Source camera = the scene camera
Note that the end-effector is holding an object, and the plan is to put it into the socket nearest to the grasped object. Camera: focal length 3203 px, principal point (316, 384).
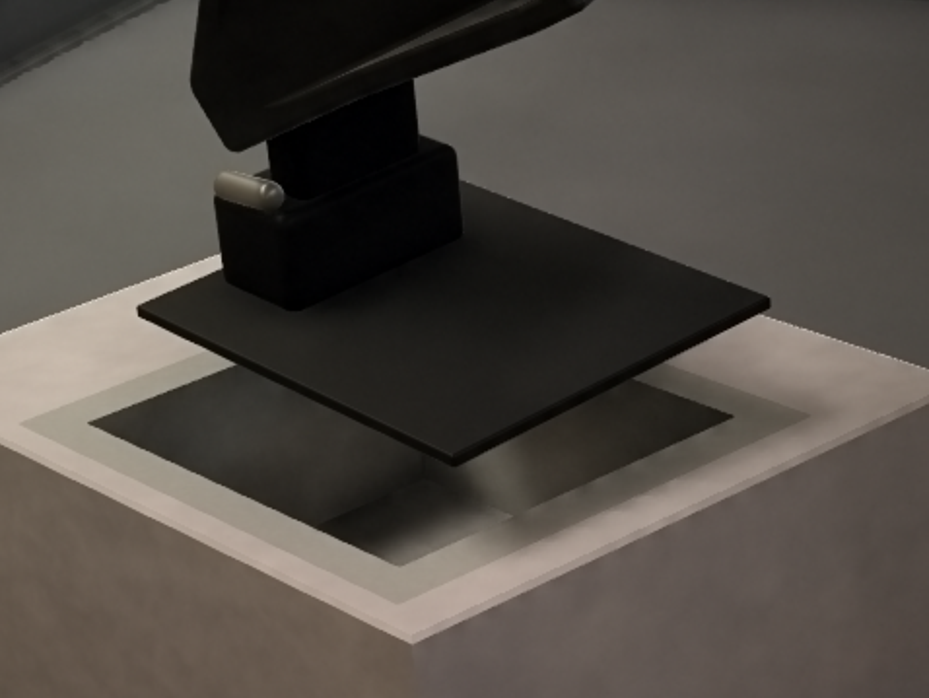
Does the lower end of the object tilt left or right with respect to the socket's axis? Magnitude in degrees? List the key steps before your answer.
Lower end at (447, 313)
30 mm back along its center line: (428, 121)
If it were straight, that would be at (429, 115)
The difference has a component of 1.9 px left
At about 7.14 px/mm, that's 1.9 / 7.14 = 0.3 mm
Its top leans asin(0.3 / 30) = 1° that way, so its lower end points right
Answer: right, 1 degree
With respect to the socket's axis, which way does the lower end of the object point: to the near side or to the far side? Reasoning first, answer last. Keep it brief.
Lower end at (447, 313)
30 mm back along its center line: (428, 121)
If it were straight, that would be at (429, 115)
The difference has a component of 5.2 px to the near side
At about 2.25 px/mm, that's 5.2 / 2.25 = 2.3 mm
Its top leans asin(2.3 / 30) = 4° that way, so its lower end points to the far side
Answer: far side
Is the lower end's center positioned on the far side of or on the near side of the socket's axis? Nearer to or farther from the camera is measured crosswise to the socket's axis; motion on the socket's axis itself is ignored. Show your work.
Lower end at (447, 313), socket at (403, 419)
Gap along the axis ≈ 14.9 mm
Pushed straight in, it lands at (456, 407)
Its miss has a component of 7.2 px to the far side
Scale that way ≈ 2.75 px/mm
Offset = 7.2 / 2.75 = 2.6 mm
Answer: far side
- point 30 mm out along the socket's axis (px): (384, 226)
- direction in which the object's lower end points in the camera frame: [0.11, 0.88, 0.46]
